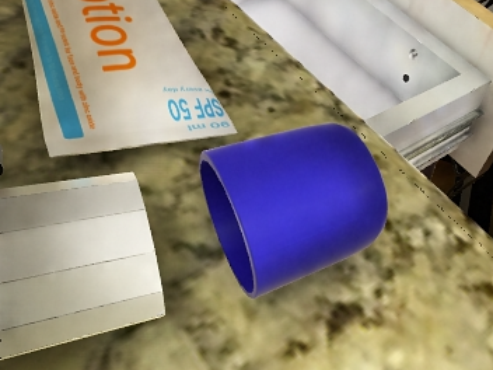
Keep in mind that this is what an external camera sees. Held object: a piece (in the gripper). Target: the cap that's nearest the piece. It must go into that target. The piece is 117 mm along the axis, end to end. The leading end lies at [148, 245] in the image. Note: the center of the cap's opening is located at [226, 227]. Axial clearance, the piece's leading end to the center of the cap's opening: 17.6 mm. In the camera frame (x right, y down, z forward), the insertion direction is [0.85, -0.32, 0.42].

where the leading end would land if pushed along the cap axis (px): [225, 220]
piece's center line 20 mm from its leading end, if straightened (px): [46, 278]
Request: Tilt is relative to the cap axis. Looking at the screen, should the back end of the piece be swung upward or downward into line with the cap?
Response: downward
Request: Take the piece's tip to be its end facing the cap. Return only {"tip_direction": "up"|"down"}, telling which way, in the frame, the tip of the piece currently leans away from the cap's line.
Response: {"tip_direction": "down"}
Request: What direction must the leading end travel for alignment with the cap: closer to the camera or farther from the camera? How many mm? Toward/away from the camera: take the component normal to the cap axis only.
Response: farther, 3 mm
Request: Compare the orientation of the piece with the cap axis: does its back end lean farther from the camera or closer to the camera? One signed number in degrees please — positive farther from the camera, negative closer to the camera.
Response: -2
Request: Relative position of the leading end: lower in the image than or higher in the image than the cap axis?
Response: higher
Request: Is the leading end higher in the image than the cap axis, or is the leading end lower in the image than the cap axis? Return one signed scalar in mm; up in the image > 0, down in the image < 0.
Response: 2
